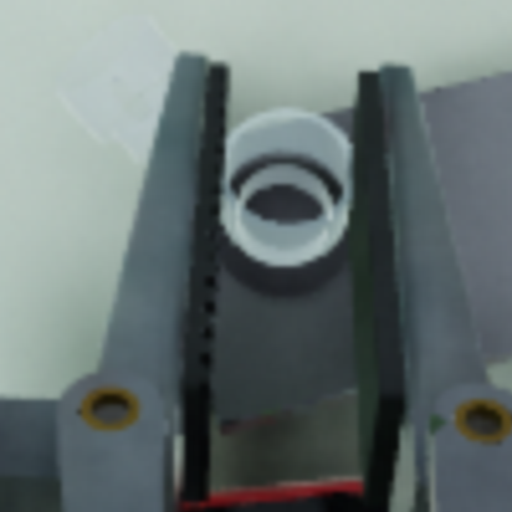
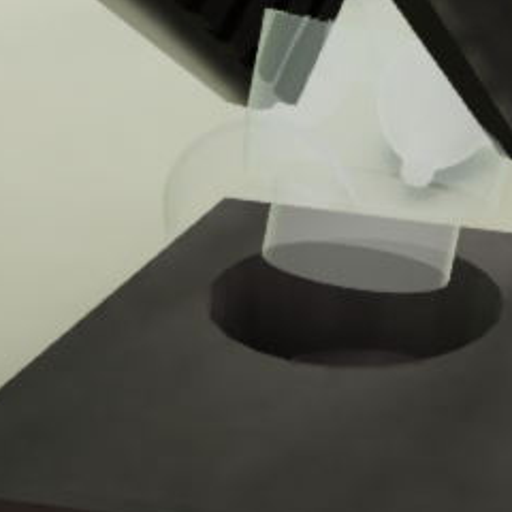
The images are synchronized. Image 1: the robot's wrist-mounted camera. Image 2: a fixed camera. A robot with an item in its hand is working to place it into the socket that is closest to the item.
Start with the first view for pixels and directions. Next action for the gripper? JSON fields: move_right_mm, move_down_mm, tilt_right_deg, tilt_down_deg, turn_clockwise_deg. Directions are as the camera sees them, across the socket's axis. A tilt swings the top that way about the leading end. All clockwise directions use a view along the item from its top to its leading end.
{"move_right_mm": 0.2, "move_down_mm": -0.2, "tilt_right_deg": -1, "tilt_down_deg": 13, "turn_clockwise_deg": 0}
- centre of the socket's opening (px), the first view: (283, 227)
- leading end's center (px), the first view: (282, 224)
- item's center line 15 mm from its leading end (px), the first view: (287, 179)
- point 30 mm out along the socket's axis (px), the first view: (287, 177)
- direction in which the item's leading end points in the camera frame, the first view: [-0.15, 0.42, 0.89]
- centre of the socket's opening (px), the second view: (359, 294)
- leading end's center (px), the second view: (357, 265)
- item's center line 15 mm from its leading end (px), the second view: (393, 74)
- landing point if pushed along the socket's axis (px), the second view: (355, 294)
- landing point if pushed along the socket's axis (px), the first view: (282, 228)

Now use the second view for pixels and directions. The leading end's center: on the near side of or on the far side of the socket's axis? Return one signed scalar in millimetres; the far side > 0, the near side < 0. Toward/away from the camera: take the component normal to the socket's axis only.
0
